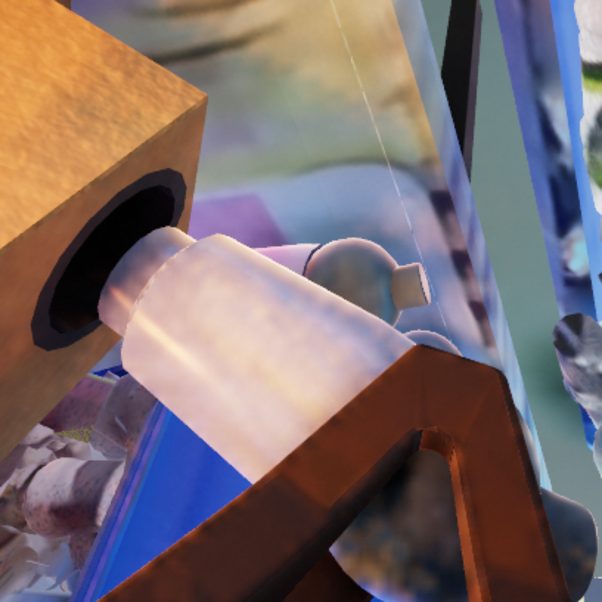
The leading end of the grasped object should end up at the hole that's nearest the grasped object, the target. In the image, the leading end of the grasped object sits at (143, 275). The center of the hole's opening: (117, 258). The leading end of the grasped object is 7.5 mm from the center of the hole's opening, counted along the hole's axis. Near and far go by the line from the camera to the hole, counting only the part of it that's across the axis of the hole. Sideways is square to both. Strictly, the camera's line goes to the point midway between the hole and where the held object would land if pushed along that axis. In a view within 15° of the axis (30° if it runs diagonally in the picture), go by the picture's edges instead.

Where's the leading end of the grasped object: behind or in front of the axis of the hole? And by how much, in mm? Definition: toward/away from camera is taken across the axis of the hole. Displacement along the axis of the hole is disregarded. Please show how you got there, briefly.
Leading end at (143, 275), hole at (117, 258)
Gap along the axis ≈ 7.5 mm
Pushed straight in, it lands at (113, 255)
Its miss has a component of 5.9 px toward the viewer
Scale that way ≈ 1.93 px/mm
Offset = 5.9 / 1.93 = 3.1 mm
Final answer: in front, 3.1 mm
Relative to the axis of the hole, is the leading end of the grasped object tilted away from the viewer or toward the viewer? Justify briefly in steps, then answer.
If it were straight, the grasped object would be seen about 71° from end-on
It's seen about 63° from end-on
Its back end leans 71 - 63 = 8° toward the viewer, so its leading end points away from the viewer
Final answer: away
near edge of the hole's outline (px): (86, 237)
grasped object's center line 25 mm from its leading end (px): (244, 346)
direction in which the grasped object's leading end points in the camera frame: [-0.84, -0.46, 0.30]
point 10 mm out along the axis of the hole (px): (157, 285)
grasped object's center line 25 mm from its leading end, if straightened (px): (248, 348)
